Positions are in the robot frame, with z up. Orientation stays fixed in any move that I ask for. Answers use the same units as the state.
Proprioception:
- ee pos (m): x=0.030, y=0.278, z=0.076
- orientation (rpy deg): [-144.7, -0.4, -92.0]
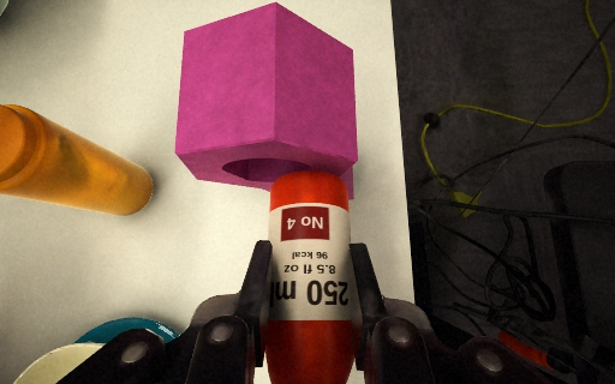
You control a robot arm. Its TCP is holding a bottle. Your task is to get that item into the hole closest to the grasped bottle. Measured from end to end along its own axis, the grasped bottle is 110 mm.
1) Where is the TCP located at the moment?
x=0.030, y=0.278, z=0.076

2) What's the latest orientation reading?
[-144.7, -0.4, -92.0]
